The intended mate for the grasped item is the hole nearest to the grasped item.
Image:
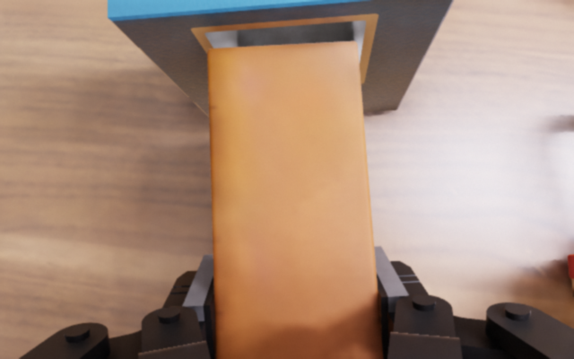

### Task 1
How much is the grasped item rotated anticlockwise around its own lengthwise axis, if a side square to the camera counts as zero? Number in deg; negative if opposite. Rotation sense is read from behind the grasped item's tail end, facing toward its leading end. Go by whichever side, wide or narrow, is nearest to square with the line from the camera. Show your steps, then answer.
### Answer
Across its leading end, its midline runs from [218, 80] to [347, 73]
Square to the camera, that would run from [219, 80] to [347, 73]
So it's rolled about 1° clockwise
Answer: -1

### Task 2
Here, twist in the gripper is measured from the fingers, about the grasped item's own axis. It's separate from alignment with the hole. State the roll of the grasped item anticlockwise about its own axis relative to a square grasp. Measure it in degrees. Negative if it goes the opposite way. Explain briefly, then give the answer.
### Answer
Across its leading end, its midline runs from [218, 80] to [347, 73]
Square in the fingers, that would run from [218, 80] to [347, 73]
So it's rolled about 0°
Answer: 0

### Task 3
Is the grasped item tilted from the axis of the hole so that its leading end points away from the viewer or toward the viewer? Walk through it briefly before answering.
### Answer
If it were straight, the grasped item would be seen about 72° from end-on
It's seen about 69° from end-on
Its tail end leans 72 - 69 = 3° toward the viewer, so its leading end points away from the viewer
Answer: Away

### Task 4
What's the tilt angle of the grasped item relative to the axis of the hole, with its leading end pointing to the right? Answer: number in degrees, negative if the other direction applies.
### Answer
-1

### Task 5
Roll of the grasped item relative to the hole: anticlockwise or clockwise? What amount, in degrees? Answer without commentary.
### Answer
5 degrees clockwise

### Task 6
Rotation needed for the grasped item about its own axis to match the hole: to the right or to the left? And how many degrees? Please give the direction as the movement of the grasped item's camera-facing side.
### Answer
5 degrees left
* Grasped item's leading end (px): [283, 77]
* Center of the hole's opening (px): [291, 60]
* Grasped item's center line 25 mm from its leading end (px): [287, 155]
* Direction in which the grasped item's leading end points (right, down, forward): [-0.05, -0.98, 0.17]
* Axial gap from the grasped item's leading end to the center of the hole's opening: 4.4 mm
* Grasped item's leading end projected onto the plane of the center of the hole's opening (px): [282, 63]
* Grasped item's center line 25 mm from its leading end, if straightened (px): [286, 156]
